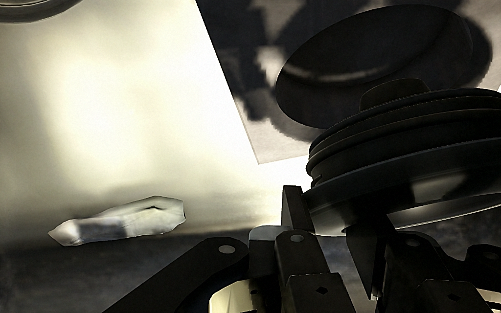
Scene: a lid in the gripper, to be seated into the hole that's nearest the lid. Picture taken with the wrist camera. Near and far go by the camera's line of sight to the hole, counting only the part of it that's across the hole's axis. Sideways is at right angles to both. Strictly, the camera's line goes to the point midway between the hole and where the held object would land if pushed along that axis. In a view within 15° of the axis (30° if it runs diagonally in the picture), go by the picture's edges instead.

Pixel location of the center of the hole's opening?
[372, 78]

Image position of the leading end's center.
[391, 92]

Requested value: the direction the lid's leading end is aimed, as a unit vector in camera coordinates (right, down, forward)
[-0.17, -0.94, 0.29]

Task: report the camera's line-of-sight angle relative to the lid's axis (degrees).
70

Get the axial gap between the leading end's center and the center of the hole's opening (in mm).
9

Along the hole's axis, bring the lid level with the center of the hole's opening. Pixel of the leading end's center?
[385, 72]

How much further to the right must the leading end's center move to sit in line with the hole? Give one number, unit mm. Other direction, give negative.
-5

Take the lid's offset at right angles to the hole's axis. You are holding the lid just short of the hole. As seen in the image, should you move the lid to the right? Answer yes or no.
No

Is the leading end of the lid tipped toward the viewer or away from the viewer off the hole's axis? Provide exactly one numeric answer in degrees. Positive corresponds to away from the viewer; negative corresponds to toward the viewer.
-11

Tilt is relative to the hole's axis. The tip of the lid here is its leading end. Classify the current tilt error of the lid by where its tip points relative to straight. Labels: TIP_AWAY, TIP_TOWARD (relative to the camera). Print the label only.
TIP_TOWARD
